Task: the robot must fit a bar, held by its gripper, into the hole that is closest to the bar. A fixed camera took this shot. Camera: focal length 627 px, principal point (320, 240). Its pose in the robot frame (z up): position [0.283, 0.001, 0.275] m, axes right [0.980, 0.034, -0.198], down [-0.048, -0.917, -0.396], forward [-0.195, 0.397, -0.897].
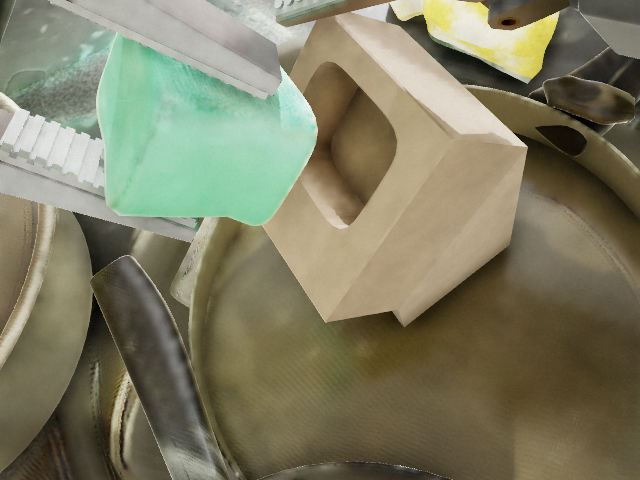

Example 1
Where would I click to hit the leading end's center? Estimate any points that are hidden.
(258, 135)

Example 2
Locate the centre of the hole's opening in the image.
(333, 144)

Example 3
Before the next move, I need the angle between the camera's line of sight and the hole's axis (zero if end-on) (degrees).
47 degrees

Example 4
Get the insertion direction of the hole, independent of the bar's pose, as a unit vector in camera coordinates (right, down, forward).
[0.74, -0.04, 0.67]

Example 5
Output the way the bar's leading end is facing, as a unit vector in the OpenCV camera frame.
[0.75, 0.04, 0.66]

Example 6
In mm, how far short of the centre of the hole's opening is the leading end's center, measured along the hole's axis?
29 mm

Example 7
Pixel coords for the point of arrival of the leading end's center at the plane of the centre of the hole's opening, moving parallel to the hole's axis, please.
(331, 141)

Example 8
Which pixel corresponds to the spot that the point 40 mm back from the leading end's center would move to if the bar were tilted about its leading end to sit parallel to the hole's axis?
(131, 124)

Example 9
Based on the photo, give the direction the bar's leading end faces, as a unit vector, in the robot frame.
[0.60, 0.25, -0.76]

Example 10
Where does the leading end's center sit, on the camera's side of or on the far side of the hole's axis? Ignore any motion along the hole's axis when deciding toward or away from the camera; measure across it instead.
Far side

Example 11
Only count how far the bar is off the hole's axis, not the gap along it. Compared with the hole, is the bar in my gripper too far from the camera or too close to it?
It's too far from the camera.

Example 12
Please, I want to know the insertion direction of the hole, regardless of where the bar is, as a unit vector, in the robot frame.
[0.60, 0.33, -0.73]

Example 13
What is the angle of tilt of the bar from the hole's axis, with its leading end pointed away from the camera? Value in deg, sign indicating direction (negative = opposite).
-1

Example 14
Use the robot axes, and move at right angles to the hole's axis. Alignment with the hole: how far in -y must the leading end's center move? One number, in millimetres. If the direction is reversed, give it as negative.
1

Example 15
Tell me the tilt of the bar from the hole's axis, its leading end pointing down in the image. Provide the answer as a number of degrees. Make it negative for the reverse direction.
5
